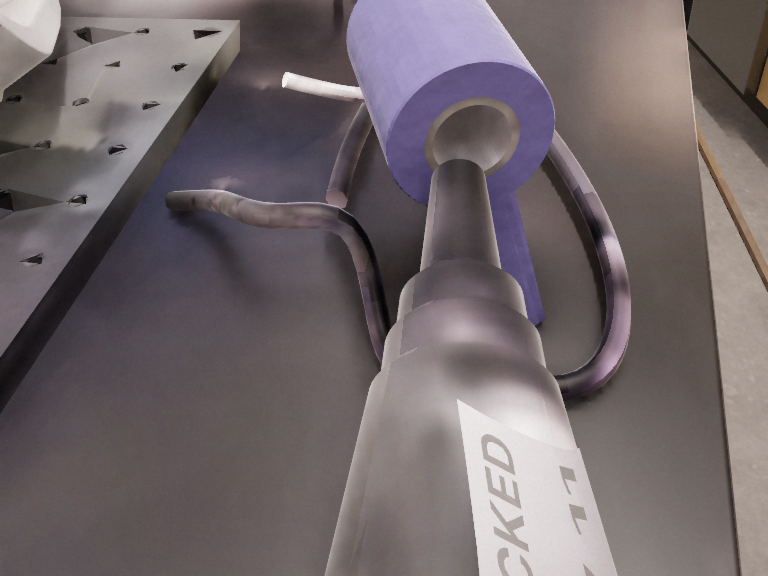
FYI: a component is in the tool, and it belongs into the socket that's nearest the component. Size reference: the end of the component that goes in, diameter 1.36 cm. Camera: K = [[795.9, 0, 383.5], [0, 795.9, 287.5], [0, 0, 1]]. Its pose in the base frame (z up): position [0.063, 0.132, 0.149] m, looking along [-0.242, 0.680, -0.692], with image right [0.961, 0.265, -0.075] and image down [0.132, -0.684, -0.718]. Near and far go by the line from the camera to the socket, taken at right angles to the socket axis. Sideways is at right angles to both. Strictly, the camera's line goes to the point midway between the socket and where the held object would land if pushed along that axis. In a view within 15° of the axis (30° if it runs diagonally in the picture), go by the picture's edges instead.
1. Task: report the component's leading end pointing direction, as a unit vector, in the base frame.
[-0.21, 0.97, 0.10]

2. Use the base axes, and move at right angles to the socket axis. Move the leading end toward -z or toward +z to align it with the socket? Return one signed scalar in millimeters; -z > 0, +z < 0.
-1.7

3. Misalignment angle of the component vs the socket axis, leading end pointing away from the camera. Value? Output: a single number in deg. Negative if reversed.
0

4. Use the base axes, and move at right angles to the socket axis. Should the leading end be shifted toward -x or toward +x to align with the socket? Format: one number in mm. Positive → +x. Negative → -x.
4.6

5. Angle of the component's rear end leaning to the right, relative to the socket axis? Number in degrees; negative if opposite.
-15

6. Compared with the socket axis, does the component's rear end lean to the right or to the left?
Left
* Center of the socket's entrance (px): [472, 141]
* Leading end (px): [458, 179]
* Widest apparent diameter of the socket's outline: 83 px
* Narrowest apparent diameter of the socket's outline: 65 px
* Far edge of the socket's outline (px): [485, 170]
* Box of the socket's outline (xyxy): [432, 104, 511, 175]
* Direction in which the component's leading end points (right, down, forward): [0.04, -0.77, 0.64]
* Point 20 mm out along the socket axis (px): [504, 203]
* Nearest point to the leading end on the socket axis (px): [485, 166]
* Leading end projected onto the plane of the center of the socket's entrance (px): [446, 153]
